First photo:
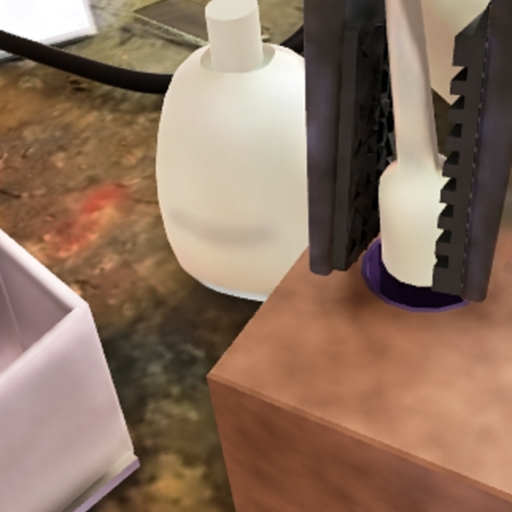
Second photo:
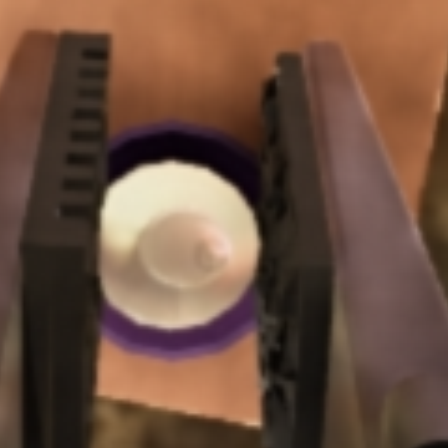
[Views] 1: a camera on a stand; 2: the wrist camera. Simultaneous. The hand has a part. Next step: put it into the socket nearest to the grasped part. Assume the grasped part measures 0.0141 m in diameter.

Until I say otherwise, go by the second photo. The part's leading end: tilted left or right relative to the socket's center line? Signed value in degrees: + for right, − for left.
-2
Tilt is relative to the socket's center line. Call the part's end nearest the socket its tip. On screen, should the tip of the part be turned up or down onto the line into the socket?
up
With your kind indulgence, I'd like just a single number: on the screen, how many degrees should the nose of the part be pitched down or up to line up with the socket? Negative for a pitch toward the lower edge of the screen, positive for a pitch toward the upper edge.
+5°
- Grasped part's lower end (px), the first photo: (427, 253)
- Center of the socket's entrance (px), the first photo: (426, 266)
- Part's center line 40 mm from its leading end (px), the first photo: (410, 68)
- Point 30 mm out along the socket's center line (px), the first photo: (425, 125)
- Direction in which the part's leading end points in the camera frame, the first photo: [0.33, 0.65, 0.68]
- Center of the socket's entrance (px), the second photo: (173, 241)
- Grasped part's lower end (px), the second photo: (171, 245)
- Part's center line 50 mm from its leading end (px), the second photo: (190, 250)
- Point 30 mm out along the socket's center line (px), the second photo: (170, 282)
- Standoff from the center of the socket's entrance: 3 mm
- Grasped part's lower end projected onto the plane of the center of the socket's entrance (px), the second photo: (171, 241)
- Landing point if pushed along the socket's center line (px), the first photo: (427, 266)
